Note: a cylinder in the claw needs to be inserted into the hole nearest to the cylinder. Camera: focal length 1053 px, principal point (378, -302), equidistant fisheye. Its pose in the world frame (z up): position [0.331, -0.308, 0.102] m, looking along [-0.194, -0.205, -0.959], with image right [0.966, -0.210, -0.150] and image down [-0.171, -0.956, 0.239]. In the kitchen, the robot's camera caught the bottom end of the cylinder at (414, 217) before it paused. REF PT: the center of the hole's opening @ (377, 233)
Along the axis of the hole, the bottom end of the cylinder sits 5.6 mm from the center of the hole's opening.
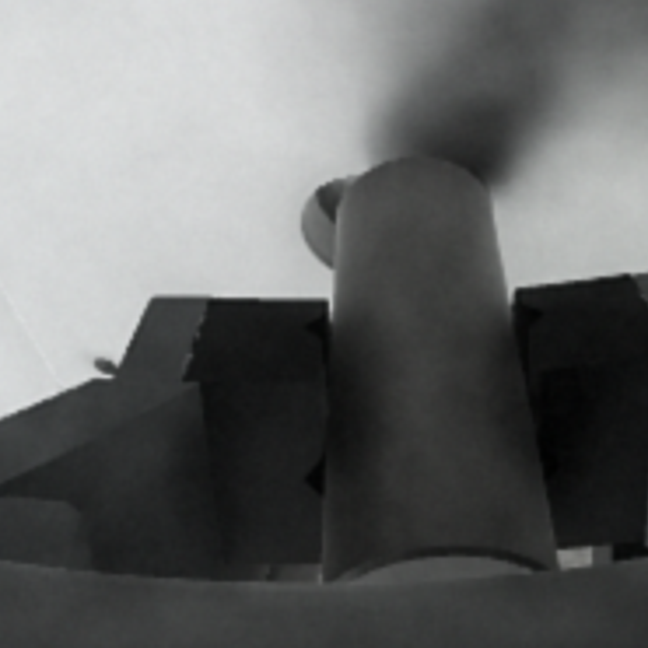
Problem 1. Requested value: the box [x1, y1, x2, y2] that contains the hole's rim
[302, 175, 454, 285]
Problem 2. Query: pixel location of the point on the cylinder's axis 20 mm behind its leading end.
(423, 344)
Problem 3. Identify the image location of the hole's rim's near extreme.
(388, 177)
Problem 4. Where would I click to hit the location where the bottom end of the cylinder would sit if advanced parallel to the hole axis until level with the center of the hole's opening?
(421, 184)
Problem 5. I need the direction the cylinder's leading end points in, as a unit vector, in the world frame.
[-0.18, -0.08, -0.98]
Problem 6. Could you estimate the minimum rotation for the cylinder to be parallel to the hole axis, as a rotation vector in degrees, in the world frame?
[5, -10, 0]
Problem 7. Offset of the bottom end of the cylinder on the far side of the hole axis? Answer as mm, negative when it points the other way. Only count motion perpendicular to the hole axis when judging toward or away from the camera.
-9
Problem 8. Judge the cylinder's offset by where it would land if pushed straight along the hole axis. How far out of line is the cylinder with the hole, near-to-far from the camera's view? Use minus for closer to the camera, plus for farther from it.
-9 mm
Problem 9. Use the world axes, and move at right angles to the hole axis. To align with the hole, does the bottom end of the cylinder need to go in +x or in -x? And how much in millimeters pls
6 mm -x
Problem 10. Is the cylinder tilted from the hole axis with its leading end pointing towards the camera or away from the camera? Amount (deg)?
8° away
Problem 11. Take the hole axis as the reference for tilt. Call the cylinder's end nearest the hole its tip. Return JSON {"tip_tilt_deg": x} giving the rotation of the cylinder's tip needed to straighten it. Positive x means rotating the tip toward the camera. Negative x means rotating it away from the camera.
{"tip_tilt_deg": 8}
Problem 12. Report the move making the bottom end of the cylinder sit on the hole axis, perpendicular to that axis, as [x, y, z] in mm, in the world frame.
[-6.3, -6.8, 0.0]
